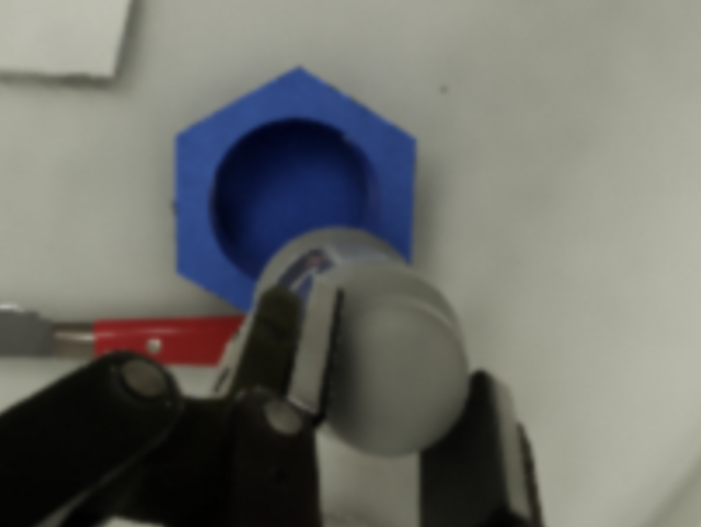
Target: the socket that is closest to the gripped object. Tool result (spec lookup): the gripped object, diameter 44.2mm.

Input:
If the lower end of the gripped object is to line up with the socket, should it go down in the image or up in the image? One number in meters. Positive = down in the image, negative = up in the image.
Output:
-0.0276

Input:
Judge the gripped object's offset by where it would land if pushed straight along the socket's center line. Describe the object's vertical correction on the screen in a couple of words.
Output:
Move it up

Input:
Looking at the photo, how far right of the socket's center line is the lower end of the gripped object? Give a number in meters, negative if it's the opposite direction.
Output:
0.0100

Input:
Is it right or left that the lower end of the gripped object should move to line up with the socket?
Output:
left

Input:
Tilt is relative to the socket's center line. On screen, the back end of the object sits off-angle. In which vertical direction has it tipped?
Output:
Up

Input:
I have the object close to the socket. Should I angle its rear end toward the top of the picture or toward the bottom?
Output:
Bottom

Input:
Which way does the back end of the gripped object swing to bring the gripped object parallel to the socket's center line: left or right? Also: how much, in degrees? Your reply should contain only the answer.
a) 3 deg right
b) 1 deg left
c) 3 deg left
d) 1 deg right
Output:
c

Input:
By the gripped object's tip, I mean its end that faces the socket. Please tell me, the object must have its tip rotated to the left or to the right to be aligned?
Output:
To the right.
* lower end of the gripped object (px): (336, 310)
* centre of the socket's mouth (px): (295, 205)
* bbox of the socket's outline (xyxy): [208, 118, 381, 289]
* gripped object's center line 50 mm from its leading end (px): (374, 358)
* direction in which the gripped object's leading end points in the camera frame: [-0.20, -0.19, 0.96]
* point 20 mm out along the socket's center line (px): (299, 215)

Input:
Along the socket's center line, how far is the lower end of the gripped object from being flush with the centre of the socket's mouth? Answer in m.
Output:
Unclear when looking along the axis: about 0.0000 to 0.0210 m. A look from the side would help.
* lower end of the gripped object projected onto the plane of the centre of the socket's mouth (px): (334, 307)
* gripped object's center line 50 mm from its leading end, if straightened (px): (362, 373)
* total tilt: 4 deg
